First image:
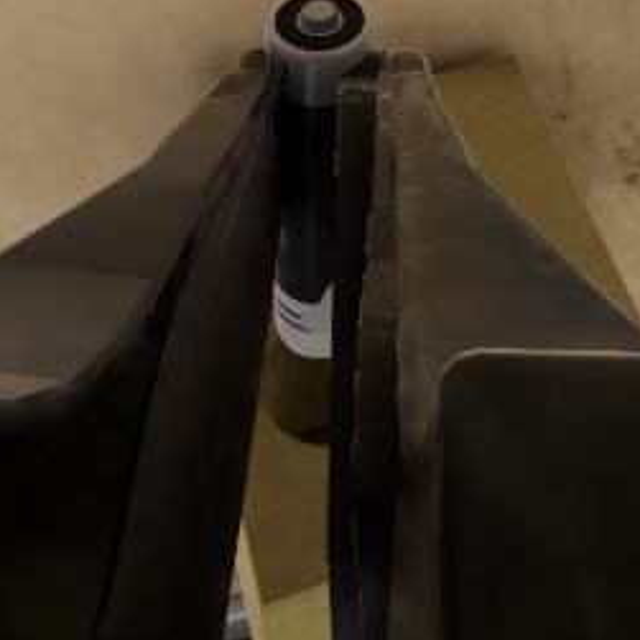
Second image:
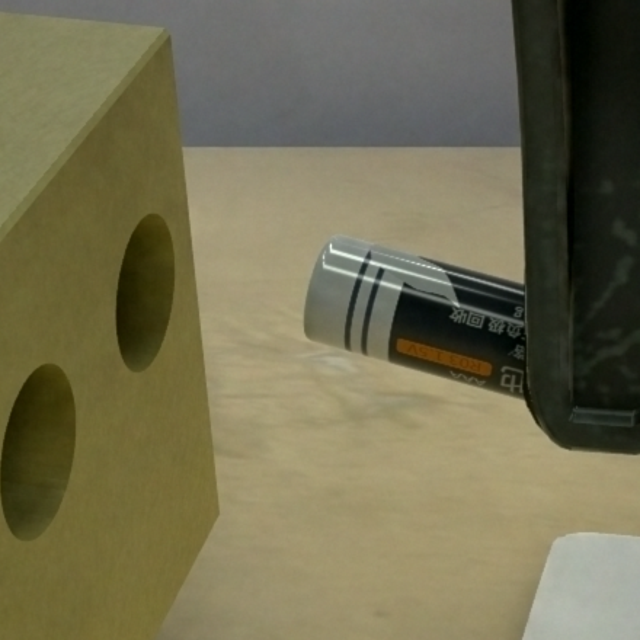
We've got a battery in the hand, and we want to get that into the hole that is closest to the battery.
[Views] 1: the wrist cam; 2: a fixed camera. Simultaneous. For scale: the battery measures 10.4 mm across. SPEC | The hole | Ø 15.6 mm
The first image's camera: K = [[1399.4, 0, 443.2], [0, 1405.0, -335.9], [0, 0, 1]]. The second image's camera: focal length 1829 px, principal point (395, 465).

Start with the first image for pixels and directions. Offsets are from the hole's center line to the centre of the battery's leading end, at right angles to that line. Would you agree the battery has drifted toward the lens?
Yes
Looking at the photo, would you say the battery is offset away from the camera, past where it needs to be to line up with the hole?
No
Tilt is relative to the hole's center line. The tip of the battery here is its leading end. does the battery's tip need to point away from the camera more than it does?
yes
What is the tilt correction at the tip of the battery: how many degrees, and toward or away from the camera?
8° away from the camera
